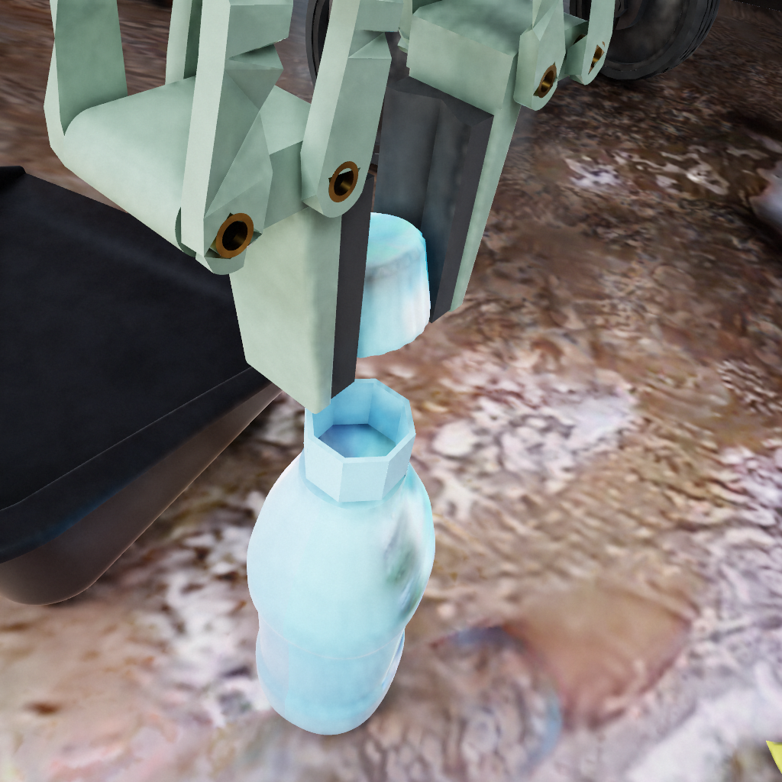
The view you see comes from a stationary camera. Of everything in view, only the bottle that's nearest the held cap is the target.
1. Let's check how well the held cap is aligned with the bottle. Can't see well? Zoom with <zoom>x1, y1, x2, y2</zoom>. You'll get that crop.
<zoom>160, 190, 500, 530</zoom>
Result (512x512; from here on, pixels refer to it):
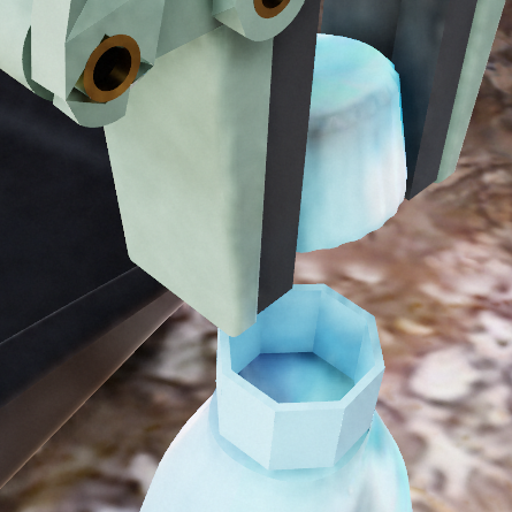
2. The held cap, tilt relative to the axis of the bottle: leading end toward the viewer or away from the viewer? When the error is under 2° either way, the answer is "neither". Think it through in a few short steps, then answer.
If it were straight, the held cap would be seen about 48° from end-on
It's seen about 58° from end-on
Its upper end leans 58 - 48 = 10° away from the viewer, so its leading end points toward the viewer
Answer: toward
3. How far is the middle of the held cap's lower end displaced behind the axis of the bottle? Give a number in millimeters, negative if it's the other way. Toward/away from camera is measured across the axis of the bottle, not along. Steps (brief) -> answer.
Leading end at [303, 193], bottle at [301, 343]
Gap along the axis ≈ 15.3 mm
Pushed straight on, it lands at [295, 261]
Its miss has a component of 80.6 px away from the viewer
Scale that way ≈ 4.67 px/mm
Offset = 80.6 / 4.67 = 17.3 mm
Answer: 17.3
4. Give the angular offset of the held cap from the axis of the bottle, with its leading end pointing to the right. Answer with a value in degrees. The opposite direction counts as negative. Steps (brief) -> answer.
Leading end at [303, 193]
10 mm back along its center line: [297, 136]
If it were straight, that would be at [310, 142]
The difference has a component of 13.9 px to the left
At about 6.81 px/mm, that's 13.9 / 6.81 = 2.0 mm
Its upper end leans asin(2.0 / 10) = 12° that way, so its leading end points to the right
Answer: 12
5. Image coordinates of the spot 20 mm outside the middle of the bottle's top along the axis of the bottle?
[314, 253]
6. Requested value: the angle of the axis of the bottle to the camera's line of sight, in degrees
39°
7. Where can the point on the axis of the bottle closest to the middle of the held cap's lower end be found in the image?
[310, 276]
